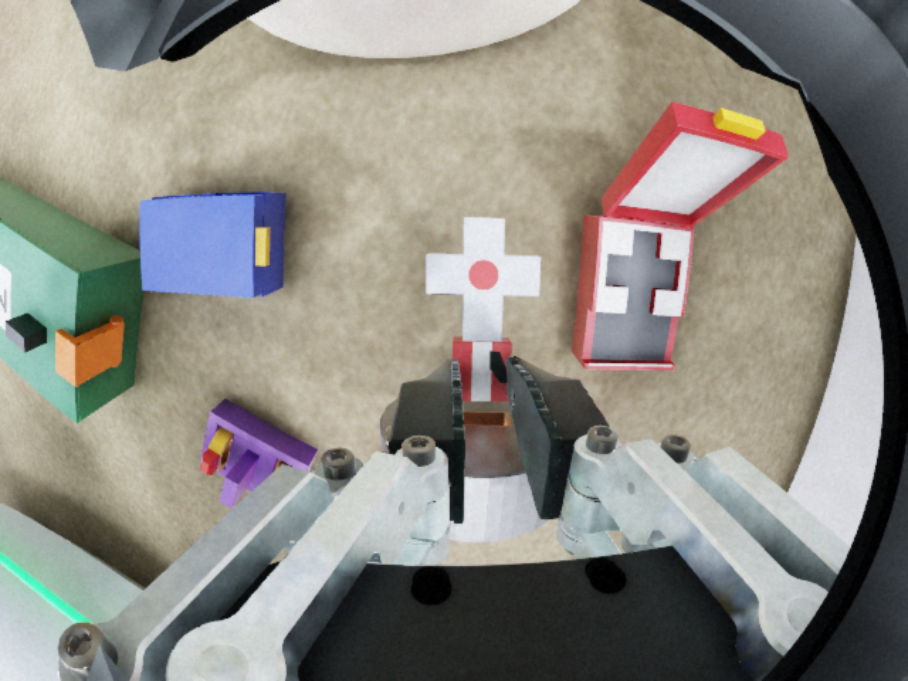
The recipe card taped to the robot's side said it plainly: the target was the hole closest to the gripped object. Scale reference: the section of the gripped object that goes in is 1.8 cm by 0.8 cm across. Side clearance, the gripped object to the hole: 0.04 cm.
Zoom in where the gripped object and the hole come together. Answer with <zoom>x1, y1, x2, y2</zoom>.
<zoom>300, 210, 620, 530</zoom>
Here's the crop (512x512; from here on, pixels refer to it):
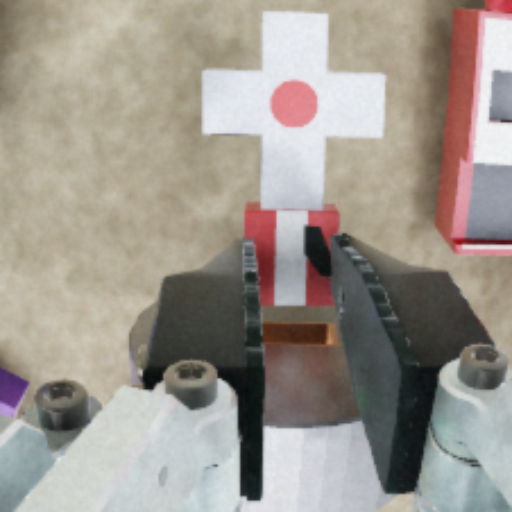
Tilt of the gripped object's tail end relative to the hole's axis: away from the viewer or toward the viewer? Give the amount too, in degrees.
Away, 4 degrees
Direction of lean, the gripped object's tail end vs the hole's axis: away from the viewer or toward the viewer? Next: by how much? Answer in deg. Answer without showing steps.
Away, 4 degrees
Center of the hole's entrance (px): [285, 332]
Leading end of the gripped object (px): [288, 298]
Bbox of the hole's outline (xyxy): [239, 321, 332, 344]
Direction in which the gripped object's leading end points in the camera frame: [-0.01, 0.97, 0.24]
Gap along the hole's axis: 8.1 mm
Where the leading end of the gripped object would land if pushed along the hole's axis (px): [286, 333]
